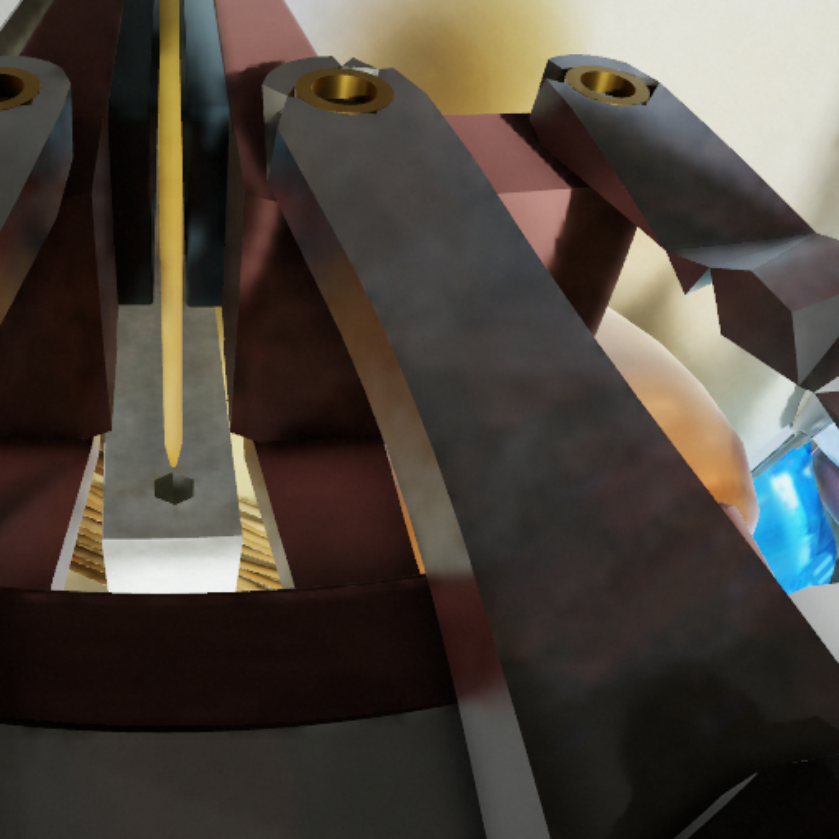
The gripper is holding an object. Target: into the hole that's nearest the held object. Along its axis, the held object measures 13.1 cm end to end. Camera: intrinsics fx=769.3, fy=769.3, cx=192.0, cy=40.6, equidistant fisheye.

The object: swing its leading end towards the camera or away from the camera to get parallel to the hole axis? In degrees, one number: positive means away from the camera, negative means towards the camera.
0.4
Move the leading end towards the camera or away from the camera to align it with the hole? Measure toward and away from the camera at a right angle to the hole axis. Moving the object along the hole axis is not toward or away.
towards
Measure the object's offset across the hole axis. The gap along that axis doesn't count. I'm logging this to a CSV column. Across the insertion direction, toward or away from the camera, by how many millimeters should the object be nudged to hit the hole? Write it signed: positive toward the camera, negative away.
5
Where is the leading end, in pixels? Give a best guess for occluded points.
(173, 464)
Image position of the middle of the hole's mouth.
(174, 488)
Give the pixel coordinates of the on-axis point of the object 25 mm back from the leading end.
(172, 392)
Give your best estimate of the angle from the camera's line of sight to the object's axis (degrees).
36.1
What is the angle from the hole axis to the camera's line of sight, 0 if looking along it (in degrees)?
33.8
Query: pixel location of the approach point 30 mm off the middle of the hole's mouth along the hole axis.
(175, 403)
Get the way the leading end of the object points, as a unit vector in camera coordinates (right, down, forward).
[-0.01, 0.92, 0.38]
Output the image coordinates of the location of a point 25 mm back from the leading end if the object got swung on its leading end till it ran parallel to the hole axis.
(174, 393)
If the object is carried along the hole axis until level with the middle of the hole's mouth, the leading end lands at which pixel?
(173, 470)
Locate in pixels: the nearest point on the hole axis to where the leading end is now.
(174, 482)
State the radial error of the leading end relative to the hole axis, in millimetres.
5
